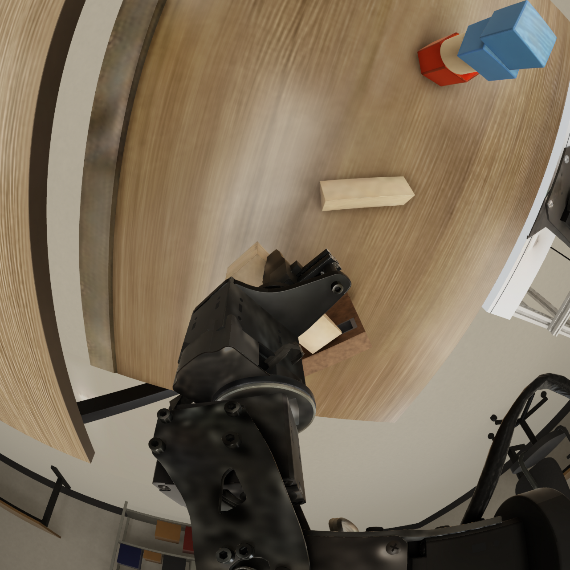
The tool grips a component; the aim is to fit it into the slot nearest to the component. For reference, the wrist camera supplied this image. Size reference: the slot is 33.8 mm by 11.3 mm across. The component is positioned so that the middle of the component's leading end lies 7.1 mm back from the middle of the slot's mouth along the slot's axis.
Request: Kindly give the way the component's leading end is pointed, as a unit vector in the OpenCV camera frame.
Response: [0.66, 0.65, 0.37]
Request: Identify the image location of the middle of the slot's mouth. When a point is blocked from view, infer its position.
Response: (332, 332)
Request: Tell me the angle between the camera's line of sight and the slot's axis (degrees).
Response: 51°
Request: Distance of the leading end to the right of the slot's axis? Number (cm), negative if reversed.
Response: -0.79
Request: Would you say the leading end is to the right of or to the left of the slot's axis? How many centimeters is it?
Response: left, 0.79 cm
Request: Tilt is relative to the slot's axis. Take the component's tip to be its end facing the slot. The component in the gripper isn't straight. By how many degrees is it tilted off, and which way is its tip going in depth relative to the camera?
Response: 3°, tip toward the camera
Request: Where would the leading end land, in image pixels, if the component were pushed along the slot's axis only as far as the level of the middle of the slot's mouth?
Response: (330, 349)
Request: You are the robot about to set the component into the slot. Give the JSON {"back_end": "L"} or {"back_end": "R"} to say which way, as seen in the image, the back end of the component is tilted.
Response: {"back_end": "L"}
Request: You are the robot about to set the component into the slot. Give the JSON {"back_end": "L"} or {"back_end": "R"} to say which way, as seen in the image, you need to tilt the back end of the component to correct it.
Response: {"back_end": "R"}
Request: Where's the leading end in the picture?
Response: (327, 343)
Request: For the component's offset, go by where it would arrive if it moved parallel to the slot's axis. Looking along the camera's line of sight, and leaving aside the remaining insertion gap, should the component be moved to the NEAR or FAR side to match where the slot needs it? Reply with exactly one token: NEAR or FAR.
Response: FAR
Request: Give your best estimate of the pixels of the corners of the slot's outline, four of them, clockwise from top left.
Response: (313, 336), (349, 320), (353, 328), (315, 345)
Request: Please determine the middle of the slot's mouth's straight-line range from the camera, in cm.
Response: 24.3 cm
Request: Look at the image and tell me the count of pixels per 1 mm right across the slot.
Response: 1.2
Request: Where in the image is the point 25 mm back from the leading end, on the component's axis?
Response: (306, 323)
